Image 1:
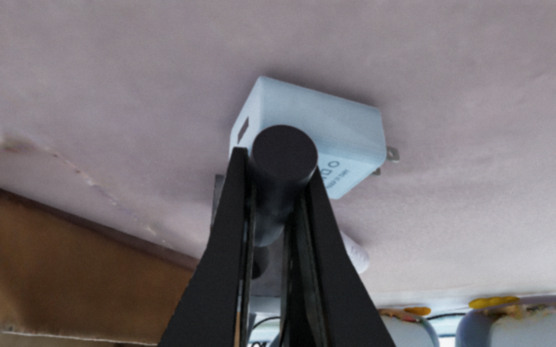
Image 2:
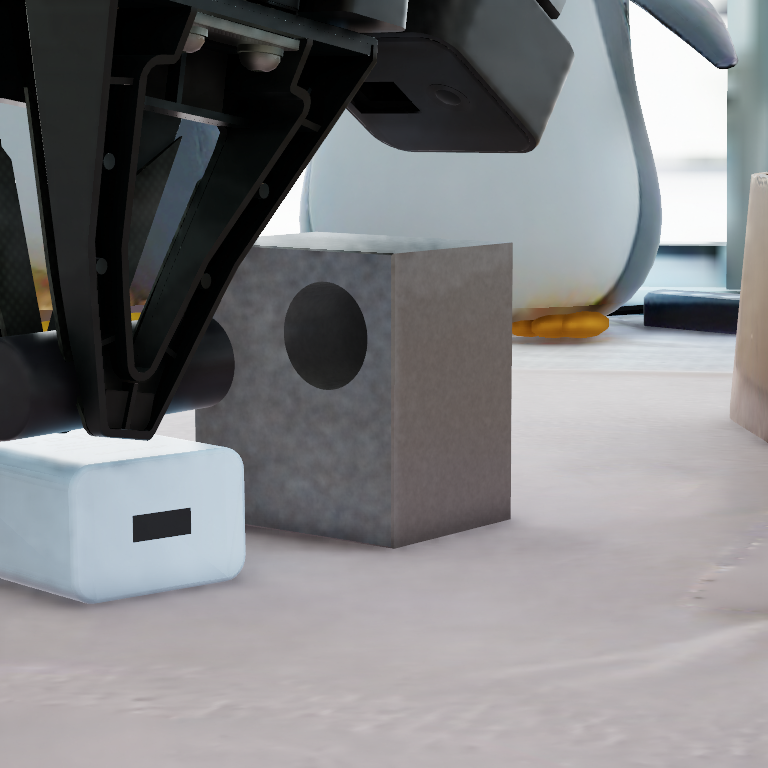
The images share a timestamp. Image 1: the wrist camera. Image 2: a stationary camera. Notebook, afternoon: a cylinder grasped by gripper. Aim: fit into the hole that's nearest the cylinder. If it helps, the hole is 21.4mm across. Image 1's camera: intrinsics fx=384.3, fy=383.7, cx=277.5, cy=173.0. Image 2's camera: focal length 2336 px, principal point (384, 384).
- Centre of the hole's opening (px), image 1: (246, 256)
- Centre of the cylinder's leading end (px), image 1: (258, 224)
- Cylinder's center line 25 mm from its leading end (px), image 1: (269, 194)
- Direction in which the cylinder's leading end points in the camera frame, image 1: [-0.19, 0.49, 0.85]
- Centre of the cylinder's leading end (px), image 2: (202, 360)
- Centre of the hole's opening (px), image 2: (325, 335)
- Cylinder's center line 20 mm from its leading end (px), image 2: (125, 371)
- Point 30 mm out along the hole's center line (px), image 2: (222, 349)
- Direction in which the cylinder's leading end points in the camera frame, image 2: [0.63, -0.11, 0.77]
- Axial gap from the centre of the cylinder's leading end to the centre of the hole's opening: 34.7 mm
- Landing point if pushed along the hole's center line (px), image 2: (322, 343)
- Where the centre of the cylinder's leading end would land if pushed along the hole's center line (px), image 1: (247, 253)

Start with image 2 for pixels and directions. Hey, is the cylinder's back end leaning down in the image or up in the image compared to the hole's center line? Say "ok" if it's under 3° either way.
ok

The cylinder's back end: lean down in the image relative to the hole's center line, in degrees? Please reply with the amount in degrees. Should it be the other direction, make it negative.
0

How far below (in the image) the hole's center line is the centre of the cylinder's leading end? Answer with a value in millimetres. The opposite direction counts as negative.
+1.4

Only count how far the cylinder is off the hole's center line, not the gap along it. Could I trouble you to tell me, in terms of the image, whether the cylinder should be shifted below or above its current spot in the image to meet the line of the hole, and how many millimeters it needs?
Above, 1.4 mm

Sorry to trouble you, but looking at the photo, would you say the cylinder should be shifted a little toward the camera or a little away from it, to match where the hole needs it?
toward

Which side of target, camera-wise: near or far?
Far.

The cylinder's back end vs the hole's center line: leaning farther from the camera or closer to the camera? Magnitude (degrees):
1° farther

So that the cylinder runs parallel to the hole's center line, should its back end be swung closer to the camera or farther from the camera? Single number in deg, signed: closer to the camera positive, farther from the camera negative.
+1
